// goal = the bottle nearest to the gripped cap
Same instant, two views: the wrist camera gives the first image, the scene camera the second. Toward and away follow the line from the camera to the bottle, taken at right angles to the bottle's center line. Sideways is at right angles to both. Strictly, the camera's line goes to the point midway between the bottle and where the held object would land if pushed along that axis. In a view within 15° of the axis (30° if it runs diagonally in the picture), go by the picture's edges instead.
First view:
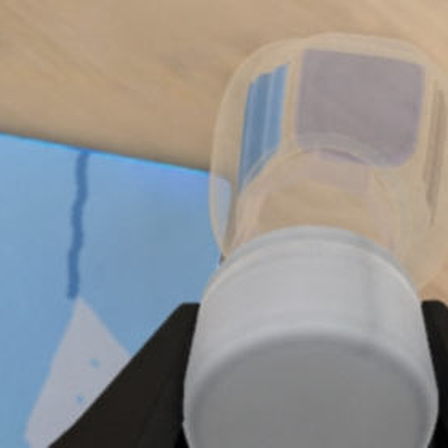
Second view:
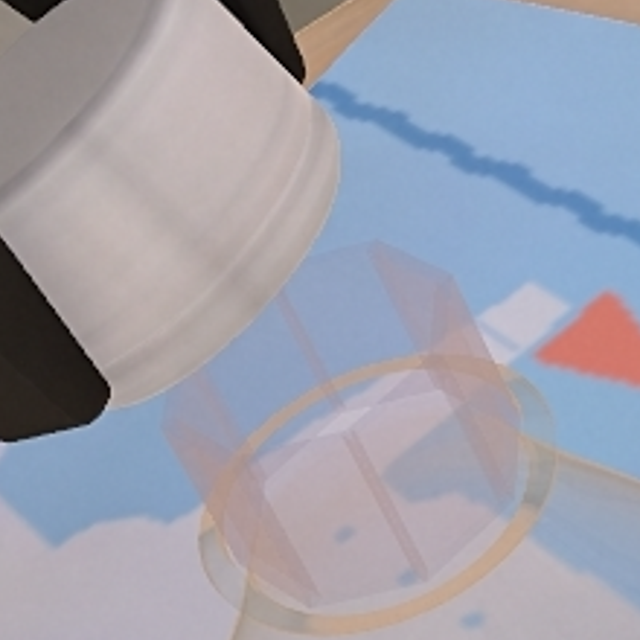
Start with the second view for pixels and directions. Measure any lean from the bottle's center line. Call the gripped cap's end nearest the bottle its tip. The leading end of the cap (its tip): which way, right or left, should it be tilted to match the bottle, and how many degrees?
Left, 16.9°

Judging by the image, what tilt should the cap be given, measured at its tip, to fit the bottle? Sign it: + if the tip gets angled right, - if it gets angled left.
-16.9°

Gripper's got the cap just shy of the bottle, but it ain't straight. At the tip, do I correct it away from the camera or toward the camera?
Away

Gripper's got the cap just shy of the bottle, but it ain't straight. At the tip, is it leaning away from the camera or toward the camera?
Toward

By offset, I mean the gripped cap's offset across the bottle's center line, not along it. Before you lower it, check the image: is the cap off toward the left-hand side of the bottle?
Yes

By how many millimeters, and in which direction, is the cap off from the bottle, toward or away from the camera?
4 mm away from the camera
